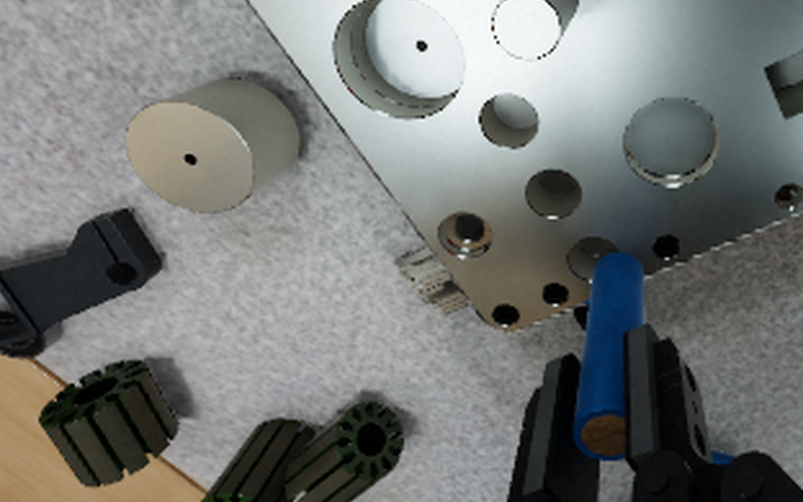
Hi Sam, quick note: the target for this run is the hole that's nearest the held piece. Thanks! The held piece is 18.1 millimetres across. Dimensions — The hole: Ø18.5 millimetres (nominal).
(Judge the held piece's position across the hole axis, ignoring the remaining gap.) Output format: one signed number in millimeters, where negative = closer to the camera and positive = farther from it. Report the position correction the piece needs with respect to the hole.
-3.3
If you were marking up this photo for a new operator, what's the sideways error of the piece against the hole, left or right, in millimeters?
Right, 9.2 mm
